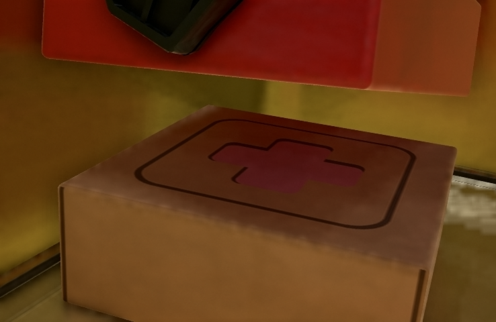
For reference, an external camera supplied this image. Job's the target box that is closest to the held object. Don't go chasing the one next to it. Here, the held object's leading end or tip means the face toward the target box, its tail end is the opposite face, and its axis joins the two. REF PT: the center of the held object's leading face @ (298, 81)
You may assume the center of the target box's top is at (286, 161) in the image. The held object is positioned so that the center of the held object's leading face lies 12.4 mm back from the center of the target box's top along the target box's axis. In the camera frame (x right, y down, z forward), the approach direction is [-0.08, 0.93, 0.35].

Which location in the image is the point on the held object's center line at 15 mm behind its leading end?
(306, 4)
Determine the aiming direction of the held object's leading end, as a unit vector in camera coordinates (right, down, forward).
[-0.09, 0.99, 0.13]
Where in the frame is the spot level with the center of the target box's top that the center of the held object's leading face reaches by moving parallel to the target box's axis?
(292, 140)
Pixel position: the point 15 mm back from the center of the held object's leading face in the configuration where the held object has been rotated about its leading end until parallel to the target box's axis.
(306, 4)
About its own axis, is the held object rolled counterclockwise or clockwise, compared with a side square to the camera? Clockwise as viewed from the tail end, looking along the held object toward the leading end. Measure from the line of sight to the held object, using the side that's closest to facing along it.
clockwise
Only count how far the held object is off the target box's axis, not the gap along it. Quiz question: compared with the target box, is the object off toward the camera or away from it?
Away from it
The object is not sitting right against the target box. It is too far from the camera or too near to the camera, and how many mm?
Too far from the camera, by 12.9 mm.
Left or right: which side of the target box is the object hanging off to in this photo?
right
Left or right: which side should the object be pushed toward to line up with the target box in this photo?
left
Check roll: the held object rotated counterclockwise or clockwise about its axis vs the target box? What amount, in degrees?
clockwise, 7°
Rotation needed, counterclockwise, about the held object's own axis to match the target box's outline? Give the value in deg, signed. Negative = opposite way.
7
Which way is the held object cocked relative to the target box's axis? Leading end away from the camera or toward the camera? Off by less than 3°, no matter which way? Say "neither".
toward
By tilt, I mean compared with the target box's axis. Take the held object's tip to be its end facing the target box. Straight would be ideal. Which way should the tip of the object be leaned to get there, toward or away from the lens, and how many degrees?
Away from the lens, 13°
